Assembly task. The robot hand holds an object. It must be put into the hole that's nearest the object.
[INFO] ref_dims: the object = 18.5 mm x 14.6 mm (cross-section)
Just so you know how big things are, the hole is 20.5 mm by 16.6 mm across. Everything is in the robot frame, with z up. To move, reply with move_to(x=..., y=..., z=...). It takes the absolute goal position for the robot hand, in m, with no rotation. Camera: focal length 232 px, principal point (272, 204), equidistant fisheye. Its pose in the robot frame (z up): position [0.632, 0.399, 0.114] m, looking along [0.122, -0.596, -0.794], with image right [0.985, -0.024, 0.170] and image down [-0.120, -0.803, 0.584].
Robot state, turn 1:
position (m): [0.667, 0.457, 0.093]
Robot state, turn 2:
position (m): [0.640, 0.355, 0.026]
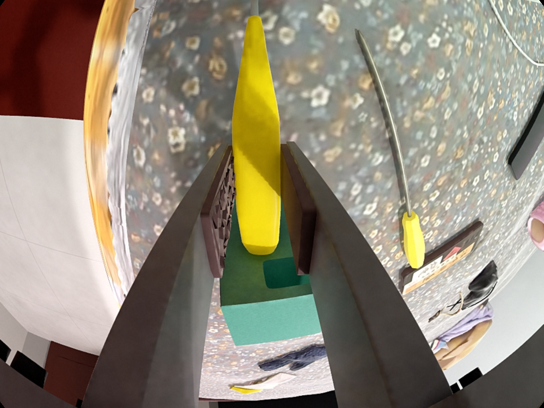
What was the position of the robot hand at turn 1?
[0.667, 0.457, 0.093]
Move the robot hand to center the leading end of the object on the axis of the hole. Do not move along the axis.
move_to(x=0.649, y=0.355, z=0.041)
